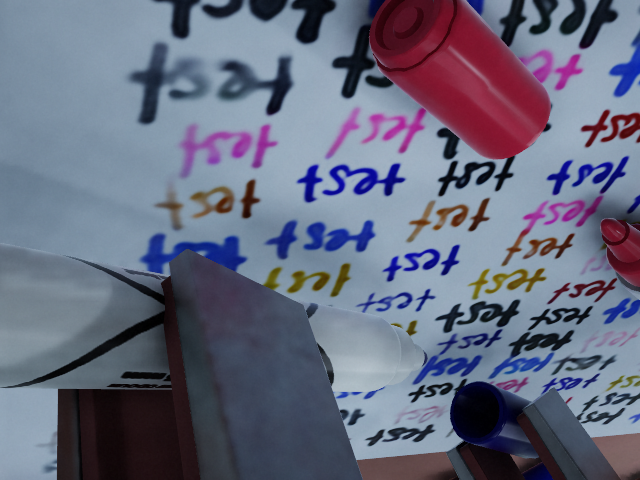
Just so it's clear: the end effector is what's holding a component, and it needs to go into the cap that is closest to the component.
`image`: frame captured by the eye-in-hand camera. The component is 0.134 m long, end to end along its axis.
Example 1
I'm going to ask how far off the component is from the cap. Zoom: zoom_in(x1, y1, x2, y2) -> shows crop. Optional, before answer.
zoom_in(360, 240, 600, 480)
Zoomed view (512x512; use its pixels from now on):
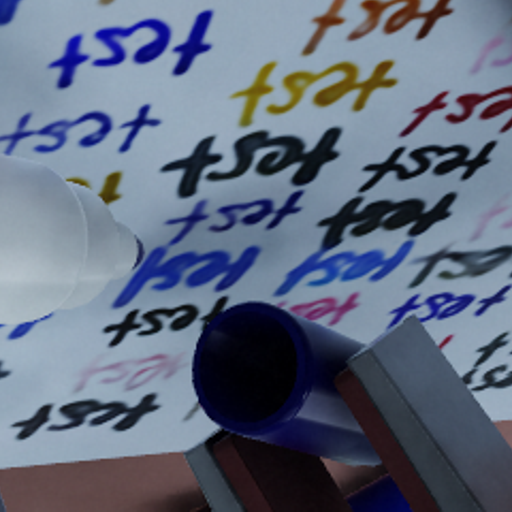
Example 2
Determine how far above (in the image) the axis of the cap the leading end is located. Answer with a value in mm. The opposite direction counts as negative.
7.8
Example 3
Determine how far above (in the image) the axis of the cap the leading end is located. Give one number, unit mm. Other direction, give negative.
7.8
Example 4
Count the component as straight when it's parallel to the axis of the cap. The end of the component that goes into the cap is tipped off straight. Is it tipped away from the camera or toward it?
away
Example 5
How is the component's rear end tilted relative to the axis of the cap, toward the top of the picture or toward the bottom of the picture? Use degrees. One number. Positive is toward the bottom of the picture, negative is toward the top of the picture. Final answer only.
7.5
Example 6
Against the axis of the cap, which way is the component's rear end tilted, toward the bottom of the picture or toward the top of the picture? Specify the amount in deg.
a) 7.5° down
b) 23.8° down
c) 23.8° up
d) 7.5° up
a
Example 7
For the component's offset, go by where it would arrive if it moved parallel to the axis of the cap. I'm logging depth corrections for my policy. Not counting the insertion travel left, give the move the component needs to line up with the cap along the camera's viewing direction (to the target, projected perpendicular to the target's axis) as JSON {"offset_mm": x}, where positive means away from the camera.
{"offset_mm": 0.9}
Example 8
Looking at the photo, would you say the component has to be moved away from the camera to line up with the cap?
Yes
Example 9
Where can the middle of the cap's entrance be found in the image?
(247, 366)
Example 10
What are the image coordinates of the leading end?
(139, 252)
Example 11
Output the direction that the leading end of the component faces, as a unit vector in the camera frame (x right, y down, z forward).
[0.55, 0.17, 0.82]
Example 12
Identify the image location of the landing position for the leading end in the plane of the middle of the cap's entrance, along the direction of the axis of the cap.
(274, 308)
